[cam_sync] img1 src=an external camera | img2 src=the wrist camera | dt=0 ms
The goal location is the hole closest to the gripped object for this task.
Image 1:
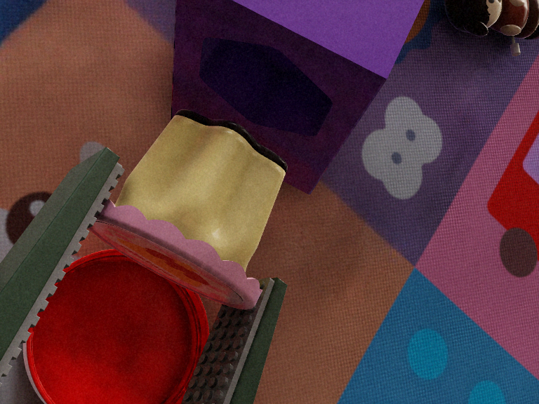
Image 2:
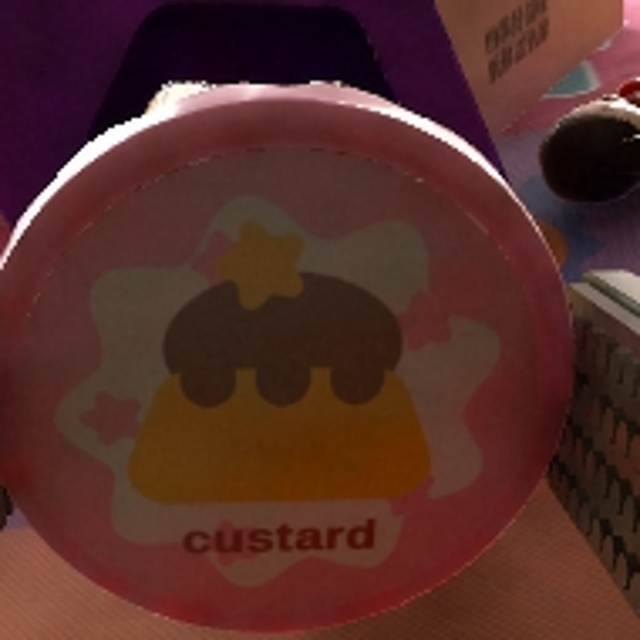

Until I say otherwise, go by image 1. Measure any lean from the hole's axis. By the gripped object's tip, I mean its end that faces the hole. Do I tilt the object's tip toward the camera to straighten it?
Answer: No.
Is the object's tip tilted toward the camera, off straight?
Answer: Yes.
